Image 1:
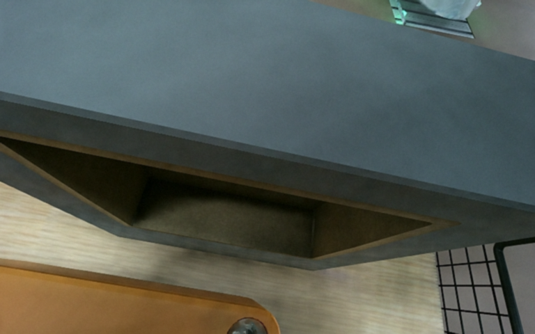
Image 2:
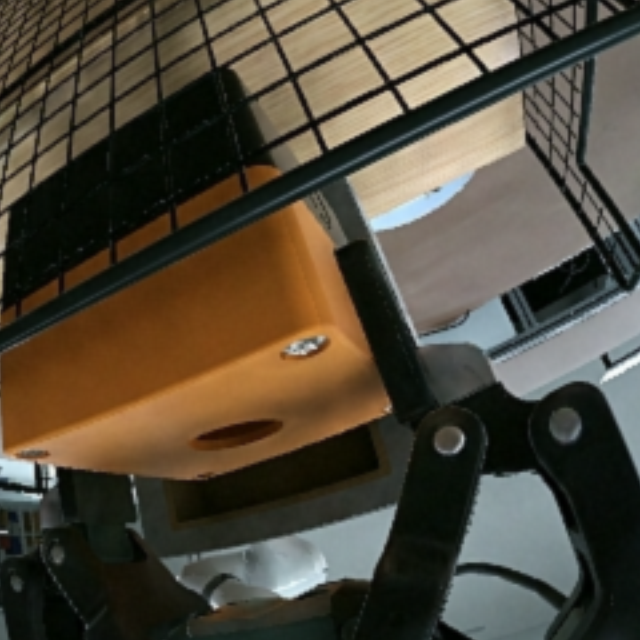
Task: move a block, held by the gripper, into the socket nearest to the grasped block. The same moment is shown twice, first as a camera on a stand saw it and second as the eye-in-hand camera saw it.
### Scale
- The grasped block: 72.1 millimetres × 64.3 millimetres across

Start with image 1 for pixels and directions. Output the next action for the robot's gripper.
Shift the block 18.6 mm right and 12.1 mm to the near side. Then push it straight in.
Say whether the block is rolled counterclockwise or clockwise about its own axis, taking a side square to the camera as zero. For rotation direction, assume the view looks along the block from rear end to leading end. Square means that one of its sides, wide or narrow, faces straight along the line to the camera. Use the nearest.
Counterclockwise
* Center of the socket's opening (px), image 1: (224, 225)
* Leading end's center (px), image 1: (140, 279)
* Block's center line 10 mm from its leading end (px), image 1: (127, 320)
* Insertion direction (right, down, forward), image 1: [0.15, -0.89, 0.44]
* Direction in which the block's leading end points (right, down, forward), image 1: [0.15, -0.89, 0.44]
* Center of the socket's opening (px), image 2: (248, 406)
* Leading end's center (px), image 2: (272, 350)
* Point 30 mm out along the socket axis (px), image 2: (202, 391)
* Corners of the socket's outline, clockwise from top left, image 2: (149, 354), (320, 279), (381, 468), (177, 523)
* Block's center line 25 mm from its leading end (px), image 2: (233, 328)
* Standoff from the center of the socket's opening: 17.7 mm
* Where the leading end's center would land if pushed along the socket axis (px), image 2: (293, 363)
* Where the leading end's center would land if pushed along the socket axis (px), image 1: (161, 219)
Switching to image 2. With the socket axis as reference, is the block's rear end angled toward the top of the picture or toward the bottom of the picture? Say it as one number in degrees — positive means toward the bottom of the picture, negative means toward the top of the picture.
-0.1
